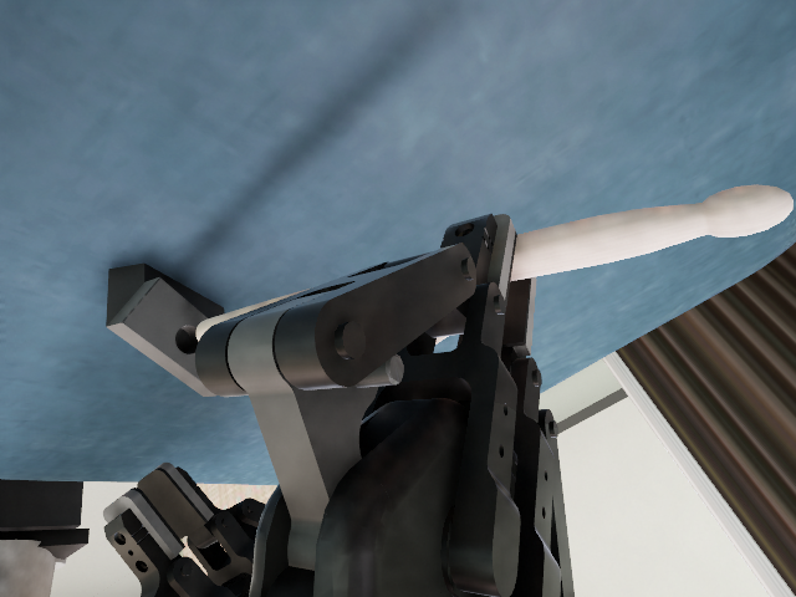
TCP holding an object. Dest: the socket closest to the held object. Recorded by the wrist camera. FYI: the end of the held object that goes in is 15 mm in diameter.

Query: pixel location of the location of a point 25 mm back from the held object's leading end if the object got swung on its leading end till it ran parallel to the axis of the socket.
[235, 328]
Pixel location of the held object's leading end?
[206, 334]
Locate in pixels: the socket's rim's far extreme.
[202, 337]
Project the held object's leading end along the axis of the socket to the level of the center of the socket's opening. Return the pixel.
[188, 337]
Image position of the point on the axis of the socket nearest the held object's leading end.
[207, 336]
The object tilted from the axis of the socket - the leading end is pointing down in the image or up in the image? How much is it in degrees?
1 degree down
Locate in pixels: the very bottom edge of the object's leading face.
[208, 346]
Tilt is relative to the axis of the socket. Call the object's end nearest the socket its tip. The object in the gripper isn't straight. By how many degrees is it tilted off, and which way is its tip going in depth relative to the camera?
2°, tip toward the camera
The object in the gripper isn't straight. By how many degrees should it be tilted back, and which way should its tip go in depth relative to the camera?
2°, tip away from the camera
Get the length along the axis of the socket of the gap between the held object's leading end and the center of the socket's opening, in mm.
16.8
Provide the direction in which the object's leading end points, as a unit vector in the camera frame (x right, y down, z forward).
[-0.83, 0.19, 0.52]
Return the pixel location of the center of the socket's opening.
[189, 339]
